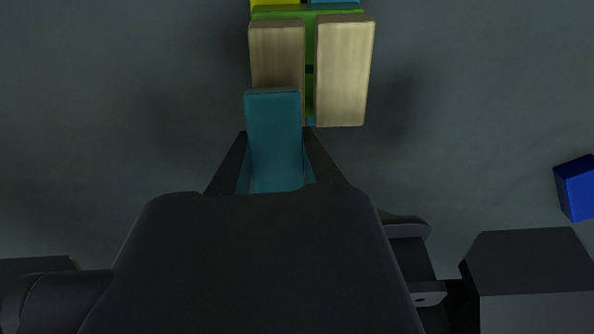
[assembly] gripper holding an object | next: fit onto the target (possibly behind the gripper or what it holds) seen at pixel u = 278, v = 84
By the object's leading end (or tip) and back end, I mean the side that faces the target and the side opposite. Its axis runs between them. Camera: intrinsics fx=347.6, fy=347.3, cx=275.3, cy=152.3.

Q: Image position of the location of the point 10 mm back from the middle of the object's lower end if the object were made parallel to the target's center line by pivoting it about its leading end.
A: [276, 150]
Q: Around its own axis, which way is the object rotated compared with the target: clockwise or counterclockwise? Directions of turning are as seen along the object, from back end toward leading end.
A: Counterclockwise
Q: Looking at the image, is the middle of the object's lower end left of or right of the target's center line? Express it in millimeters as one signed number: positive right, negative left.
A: -0.7
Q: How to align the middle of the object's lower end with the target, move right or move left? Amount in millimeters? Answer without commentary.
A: 0.7 mm right
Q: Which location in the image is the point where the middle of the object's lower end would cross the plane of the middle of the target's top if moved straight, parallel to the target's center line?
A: [276, 129]
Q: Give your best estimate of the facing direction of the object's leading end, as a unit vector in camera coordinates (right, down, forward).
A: [0.01, -0.36, 0.93]
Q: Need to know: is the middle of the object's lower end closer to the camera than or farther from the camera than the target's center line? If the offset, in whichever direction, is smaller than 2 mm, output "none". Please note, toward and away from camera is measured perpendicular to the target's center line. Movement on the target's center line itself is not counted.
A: Farther
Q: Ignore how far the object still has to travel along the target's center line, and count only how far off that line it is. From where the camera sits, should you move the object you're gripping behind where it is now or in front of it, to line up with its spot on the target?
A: In front
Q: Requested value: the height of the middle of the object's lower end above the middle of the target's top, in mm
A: 9.4
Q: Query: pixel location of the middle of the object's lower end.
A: [276, 139]
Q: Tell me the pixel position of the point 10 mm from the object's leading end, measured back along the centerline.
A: [276, 146]
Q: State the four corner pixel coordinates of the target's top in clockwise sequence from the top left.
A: [246, 28], [305, 26], [305, 130], [256, 132]
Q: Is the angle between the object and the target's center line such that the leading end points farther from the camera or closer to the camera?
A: Farther
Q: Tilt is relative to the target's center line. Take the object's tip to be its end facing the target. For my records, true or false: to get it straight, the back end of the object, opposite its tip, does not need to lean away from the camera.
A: False
